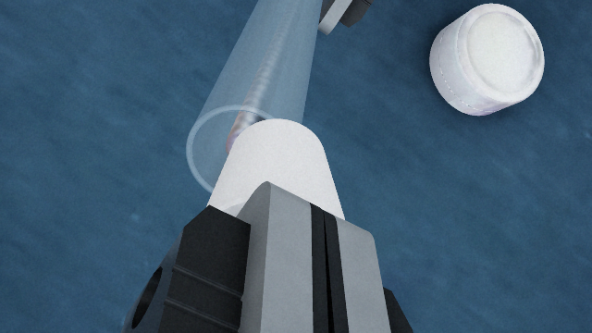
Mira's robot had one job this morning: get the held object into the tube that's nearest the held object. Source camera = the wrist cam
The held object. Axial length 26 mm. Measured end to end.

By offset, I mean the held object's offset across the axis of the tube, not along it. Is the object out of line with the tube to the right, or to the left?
right
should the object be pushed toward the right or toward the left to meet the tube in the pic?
toward the left
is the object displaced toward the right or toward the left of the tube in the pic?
toward the right
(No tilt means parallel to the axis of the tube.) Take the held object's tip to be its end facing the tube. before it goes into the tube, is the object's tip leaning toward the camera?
yes
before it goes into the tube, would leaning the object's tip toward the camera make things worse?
yes
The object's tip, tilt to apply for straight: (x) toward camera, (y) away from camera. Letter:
y
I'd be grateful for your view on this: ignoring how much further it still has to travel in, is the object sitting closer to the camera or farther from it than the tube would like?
closer
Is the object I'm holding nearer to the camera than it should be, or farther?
It's nearer than it should be.
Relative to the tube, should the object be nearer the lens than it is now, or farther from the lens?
Farther
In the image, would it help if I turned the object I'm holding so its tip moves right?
Yes
